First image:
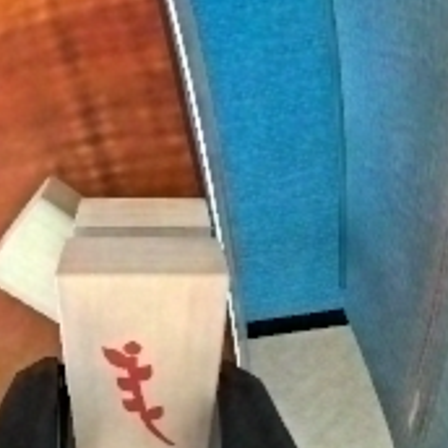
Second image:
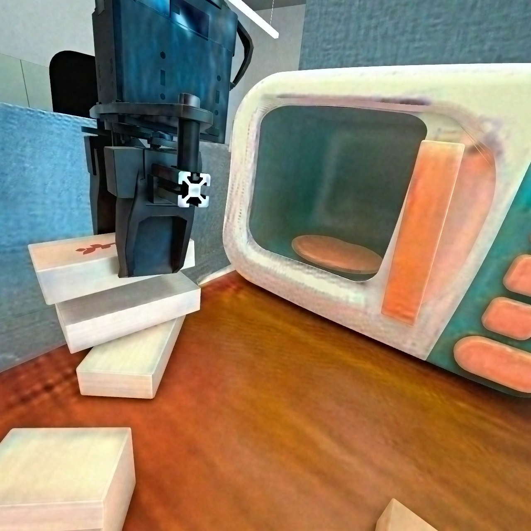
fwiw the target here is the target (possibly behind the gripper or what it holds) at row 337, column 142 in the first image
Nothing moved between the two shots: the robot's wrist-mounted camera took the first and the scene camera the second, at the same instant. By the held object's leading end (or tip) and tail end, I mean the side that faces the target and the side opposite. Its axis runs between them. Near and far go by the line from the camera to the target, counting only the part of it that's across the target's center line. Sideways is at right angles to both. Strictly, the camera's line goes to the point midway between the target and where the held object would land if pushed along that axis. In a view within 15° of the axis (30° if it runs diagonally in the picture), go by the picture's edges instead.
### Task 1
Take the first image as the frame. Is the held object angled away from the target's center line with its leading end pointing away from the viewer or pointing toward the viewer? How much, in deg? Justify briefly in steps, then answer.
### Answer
If it were straight, the held object would be seen about 44° from end-on
It's seen about 40° from end-on
Its tail end leans 44 - 40 = 4° toward the viewer, so its leading end points away from the viewer
=> Away, 4°
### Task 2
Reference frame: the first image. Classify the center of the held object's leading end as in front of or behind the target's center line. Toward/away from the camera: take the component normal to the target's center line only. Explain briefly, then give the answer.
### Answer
The first image: leading end at (142, 360), target at (142, 337)
The second image: leading end at (123, 270), target at (133, 290)
Let g be the gap along the axis, d the offset away from the first image's camera, and s the offset to the right in the first image
s ≈ 0.0 mm
In the first image it looks 5.0 mm out along the axis: 0.66 g + 0.75 d = 5.0
In the second image it looks -3.8 mm across the axis (right is positive): 0.96 d - 0.27 s = -3.8
Solving: g = 12.1 mm, d = -4.0 mm
=> In front
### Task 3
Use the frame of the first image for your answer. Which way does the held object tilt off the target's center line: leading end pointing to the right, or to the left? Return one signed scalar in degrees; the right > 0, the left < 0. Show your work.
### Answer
Leading end at (142, 360)
10 mm back along its center line: (142, 390)
If it were straight, that would be at (141, 393)
The difference has a component of 0.9 px to the right
At about 4.82 px/mm, that's 0.9 / 4.82 = 0.2 mm
Its tail end leans asin(0.2 / 10) = 1° that way, so its leading end points to the left
=> -1
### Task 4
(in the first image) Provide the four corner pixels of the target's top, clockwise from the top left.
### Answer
(70, 227), (214, 228), (194, 418), (91, 416)
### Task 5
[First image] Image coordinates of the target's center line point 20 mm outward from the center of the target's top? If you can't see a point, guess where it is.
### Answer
(140, 398)
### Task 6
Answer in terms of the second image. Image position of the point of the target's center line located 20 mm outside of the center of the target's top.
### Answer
(131, 253)
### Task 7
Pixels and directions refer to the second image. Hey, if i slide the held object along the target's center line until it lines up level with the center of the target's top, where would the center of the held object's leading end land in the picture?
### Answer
(124, 291)
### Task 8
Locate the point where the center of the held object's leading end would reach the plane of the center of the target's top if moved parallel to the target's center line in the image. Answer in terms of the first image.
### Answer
(143, 324)
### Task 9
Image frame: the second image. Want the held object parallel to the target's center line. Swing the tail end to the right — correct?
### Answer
Yes
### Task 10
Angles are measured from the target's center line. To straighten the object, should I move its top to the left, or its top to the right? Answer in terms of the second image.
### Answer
Top to the right
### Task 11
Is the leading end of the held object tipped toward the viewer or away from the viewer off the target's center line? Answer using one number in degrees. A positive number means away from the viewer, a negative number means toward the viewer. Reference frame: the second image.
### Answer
0
